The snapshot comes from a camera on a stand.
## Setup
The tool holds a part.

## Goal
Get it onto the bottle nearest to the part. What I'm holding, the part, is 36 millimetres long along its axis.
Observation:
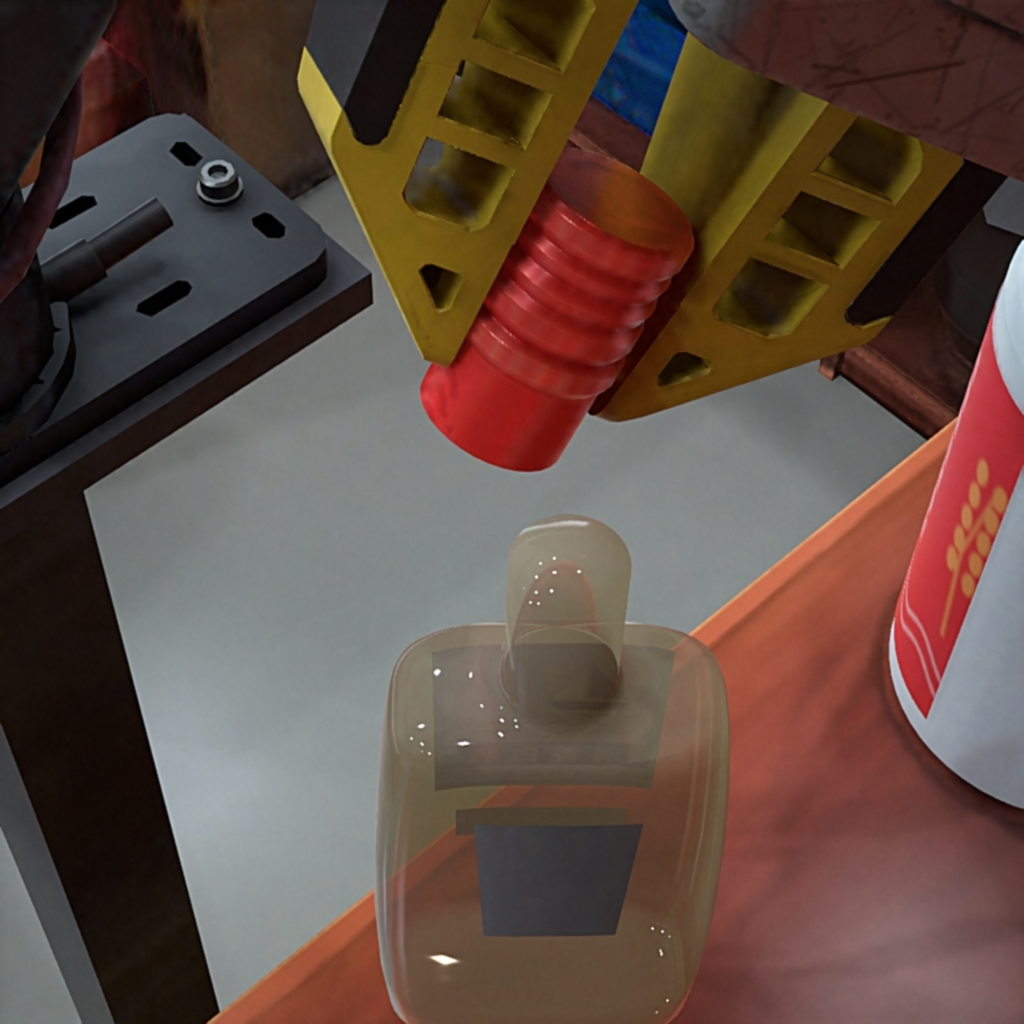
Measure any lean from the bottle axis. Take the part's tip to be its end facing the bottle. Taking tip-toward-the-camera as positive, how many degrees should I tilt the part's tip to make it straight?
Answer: -18 degrees
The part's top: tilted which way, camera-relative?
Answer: Away from the camera.
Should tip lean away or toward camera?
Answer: away
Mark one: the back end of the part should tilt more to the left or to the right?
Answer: left
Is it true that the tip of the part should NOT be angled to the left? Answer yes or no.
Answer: yes
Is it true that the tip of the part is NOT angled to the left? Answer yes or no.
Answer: no
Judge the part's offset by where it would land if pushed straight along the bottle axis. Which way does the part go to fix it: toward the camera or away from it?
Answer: Away from the camera, 4 mm.
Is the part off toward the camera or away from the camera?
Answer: toward the camera
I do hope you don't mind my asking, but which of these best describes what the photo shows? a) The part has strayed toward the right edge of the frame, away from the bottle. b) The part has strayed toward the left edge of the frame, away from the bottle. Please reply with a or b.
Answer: b
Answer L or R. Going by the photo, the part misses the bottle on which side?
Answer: L
